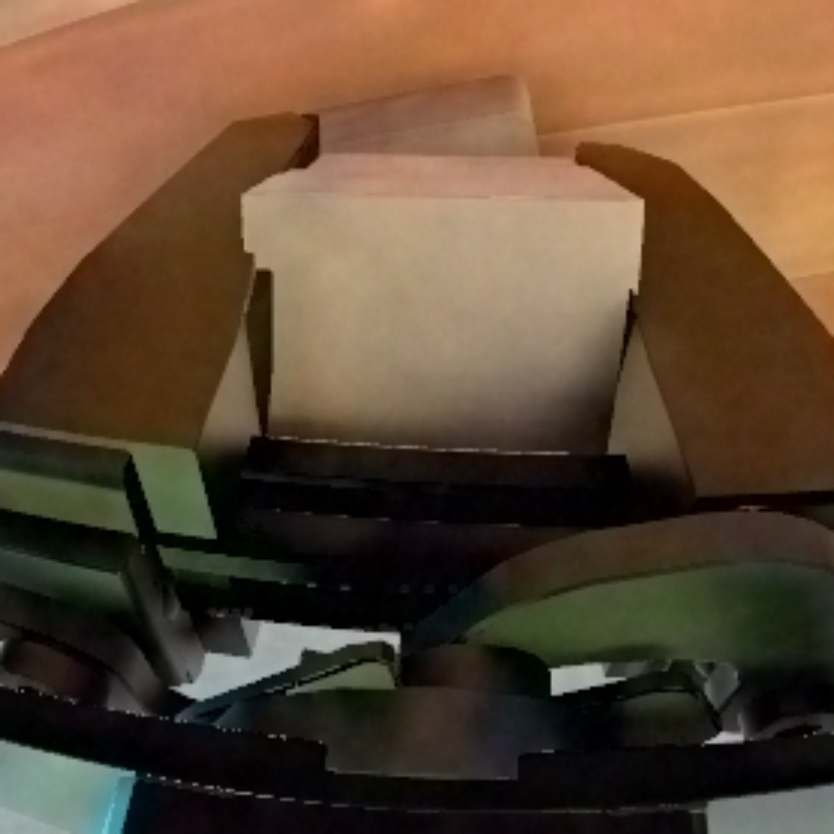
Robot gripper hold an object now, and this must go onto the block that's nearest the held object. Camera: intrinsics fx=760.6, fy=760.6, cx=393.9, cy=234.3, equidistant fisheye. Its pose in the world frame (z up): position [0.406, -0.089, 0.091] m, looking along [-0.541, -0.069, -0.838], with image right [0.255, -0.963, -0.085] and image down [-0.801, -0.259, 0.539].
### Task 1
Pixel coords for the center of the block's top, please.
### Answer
(425, 245)

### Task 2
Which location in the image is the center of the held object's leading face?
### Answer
(440, 283)

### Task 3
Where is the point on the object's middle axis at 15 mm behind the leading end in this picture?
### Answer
(439, 325)

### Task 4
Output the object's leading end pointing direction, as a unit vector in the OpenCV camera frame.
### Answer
[0.06, -0.20, 0.98]

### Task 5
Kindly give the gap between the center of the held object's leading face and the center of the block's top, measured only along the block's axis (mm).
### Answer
7.3

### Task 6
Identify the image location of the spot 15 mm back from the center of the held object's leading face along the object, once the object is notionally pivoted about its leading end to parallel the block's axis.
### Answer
(434, 375)

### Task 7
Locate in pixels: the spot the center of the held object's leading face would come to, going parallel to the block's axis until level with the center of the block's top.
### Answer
(442, 247)

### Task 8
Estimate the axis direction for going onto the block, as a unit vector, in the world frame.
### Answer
[0.00, 0.00, -1.00]

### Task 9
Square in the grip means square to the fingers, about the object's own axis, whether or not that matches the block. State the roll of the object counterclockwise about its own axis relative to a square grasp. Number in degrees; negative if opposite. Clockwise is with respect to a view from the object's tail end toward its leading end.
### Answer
2.0

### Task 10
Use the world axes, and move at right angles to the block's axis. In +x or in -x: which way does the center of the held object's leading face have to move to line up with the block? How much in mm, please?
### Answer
0.3 mm -x

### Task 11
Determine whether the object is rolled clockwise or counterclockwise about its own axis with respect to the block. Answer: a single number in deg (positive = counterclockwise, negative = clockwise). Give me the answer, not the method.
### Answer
-12.3

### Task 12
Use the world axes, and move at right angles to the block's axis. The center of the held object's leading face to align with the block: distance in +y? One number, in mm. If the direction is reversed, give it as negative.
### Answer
2.0

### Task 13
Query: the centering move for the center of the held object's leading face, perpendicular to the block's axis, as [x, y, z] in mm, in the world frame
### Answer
[-0.3, 2.0, 0.0]

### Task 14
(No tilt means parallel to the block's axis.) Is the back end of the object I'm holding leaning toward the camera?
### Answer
Yes.

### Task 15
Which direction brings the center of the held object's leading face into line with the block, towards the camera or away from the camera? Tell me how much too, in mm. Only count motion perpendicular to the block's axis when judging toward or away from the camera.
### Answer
0.2 mm towards

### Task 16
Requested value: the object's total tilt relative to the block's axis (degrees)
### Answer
21.0
